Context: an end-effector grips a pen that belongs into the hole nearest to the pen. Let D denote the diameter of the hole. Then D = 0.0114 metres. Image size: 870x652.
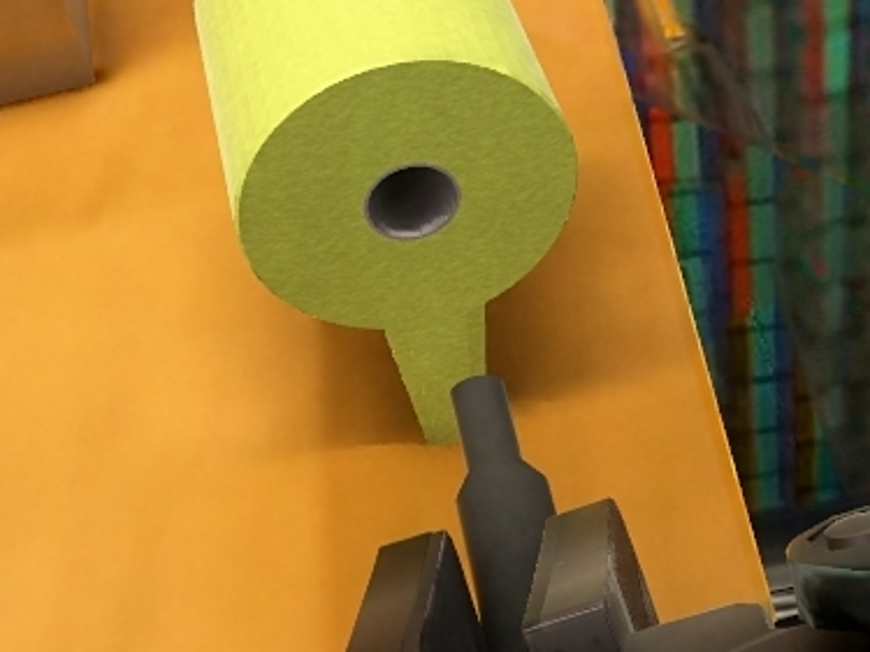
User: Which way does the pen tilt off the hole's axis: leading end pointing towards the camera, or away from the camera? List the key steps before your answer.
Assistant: If it were straight, the pen would be seen about 47° from end-on
It's seen about 59° from end-on
Its rear end leans 59 - 47 = 12° away from the camera, so its leading end points towards the camera
So: towards
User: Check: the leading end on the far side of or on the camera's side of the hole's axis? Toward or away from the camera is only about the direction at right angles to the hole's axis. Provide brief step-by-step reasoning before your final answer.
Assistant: Leading end at [476, 389], hole at [412, 202]
Gap along the axis ≈ 36.5 mm
Pushed straight in, it lands at [410, 187]
Its miss has a component of 15.2 px towards the camera
Scale that way ≈ 6.07 px/mm
Offset = 15.2 / 6.07 = 2.5 mm
So: camera's side
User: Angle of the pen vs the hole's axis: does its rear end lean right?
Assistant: no
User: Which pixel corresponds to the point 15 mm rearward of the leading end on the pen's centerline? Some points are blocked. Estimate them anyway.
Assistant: [505, 510]
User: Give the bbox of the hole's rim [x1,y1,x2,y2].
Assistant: [367, 166, 457, 237]
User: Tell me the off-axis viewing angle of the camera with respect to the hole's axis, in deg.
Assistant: 40
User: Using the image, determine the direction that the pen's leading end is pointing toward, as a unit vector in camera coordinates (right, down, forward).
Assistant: [-0.27, -0.77, 0.58]
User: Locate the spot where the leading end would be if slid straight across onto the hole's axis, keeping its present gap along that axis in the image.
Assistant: [478, 405]
